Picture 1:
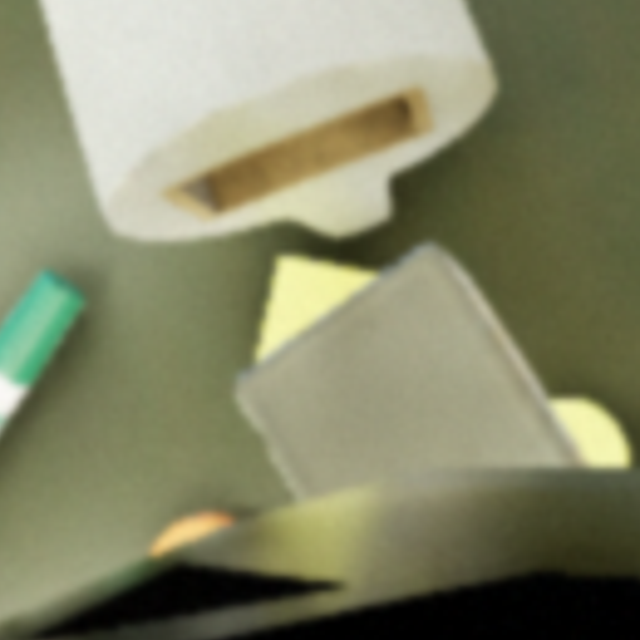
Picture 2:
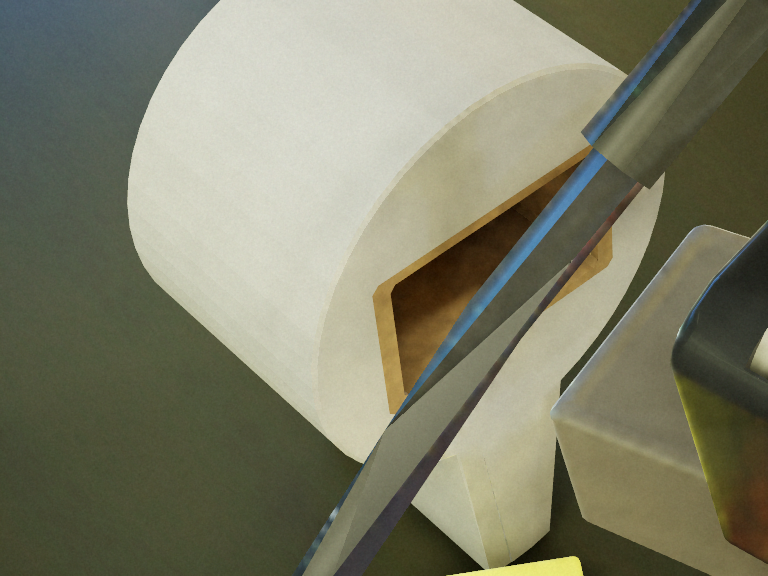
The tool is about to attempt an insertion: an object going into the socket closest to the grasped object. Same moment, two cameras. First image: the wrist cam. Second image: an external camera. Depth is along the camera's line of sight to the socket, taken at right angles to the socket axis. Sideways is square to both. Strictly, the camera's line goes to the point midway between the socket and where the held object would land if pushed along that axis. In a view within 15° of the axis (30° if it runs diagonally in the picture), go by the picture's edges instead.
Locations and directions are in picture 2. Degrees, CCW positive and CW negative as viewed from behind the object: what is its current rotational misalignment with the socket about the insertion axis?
6°
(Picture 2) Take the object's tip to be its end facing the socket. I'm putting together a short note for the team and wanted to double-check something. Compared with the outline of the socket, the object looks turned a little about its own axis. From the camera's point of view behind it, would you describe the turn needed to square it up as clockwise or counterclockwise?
Clockwise
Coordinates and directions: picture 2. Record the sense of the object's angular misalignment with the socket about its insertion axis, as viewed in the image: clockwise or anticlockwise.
anticlockwise
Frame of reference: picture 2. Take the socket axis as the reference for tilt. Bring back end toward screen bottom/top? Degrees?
Toward screen bottom, 15°
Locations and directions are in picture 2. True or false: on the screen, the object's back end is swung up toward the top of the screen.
True
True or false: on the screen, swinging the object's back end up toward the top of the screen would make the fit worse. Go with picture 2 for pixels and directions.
True
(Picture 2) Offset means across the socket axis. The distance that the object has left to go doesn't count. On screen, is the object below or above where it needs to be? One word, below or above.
above
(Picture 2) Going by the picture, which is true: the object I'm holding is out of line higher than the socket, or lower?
higher
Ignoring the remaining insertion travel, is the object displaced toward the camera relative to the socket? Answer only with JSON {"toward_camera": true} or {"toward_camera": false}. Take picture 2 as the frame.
{"toward_camera": true}
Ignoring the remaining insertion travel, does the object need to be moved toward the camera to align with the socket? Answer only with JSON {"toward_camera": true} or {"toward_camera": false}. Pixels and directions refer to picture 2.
{"toward_camera": false}
